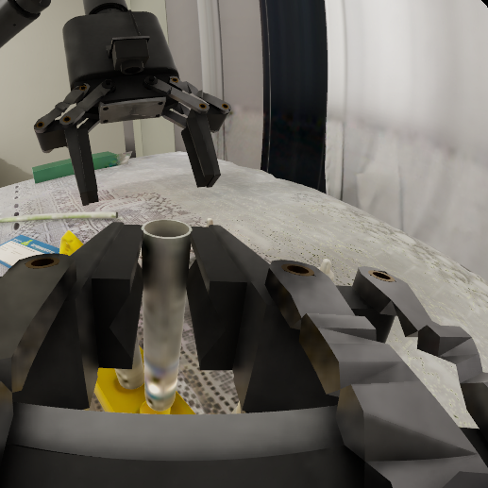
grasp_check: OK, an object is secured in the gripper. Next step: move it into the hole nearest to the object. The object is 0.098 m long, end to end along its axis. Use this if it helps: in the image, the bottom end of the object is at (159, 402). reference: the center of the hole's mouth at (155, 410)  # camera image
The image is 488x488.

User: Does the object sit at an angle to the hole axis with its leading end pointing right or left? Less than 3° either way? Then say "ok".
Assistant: left
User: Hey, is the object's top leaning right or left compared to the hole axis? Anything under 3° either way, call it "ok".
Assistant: right
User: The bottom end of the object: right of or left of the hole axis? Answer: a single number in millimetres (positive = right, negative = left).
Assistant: 3.0
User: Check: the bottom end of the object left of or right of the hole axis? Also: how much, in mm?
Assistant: right, 3.0 mm
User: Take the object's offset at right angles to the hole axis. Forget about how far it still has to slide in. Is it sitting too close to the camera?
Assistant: No
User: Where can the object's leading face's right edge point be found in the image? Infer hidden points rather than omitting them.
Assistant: (171, 401)
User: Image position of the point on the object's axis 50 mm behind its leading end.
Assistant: (162, 335)
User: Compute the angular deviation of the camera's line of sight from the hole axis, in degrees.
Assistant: 33.0°
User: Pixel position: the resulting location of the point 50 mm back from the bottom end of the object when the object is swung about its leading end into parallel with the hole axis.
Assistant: (152, 335)
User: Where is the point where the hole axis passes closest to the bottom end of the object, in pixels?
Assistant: (154, 406)
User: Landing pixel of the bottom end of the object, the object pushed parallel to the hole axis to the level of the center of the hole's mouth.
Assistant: (160, 406)
